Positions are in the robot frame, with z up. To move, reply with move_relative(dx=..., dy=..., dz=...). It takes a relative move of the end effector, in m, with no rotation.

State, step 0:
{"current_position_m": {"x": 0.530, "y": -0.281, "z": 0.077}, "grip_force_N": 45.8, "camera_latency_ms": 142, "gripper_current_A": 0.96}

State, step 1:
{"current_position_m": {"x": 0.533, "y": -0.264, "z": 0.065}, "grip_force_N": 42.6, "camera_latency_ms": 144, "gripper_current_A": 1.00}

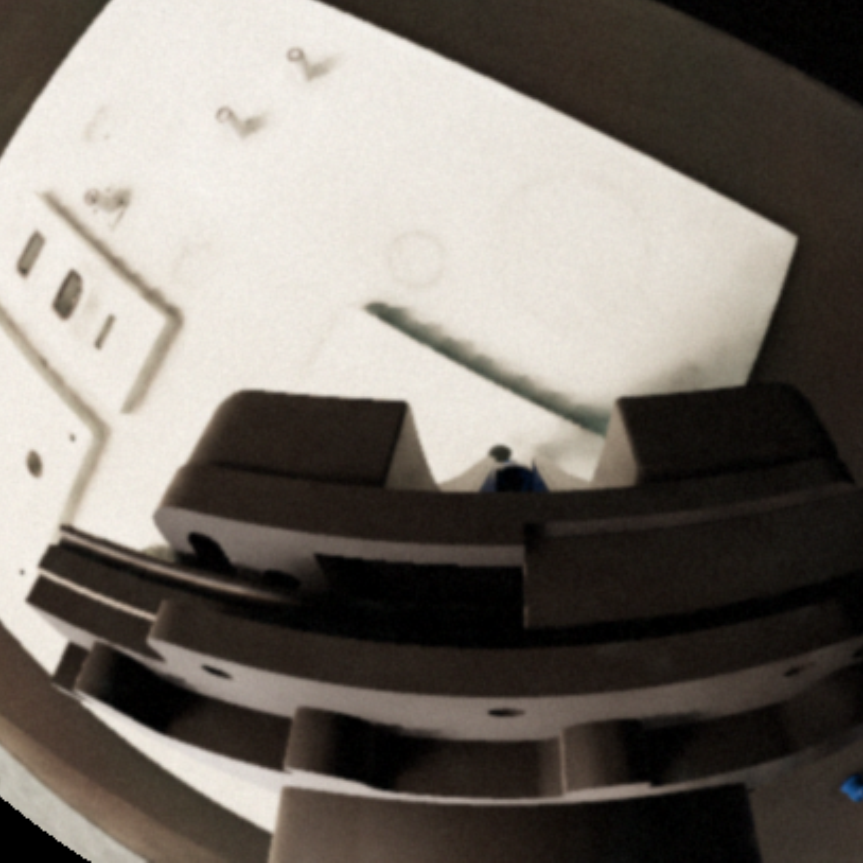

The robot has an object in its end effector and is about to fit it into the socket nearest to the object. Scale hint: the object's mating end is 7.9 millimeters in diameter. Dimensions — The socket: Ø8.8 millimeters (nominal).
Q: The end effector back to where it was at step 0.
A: move_relative(dx=-0.003, dy=-0.017, dz=0.012)
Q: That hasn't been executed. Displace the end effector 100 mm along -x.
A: move_relative(dx=-0.100, dy=0.000, dz=0.000)
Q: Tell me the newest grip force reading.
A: 42.6 N
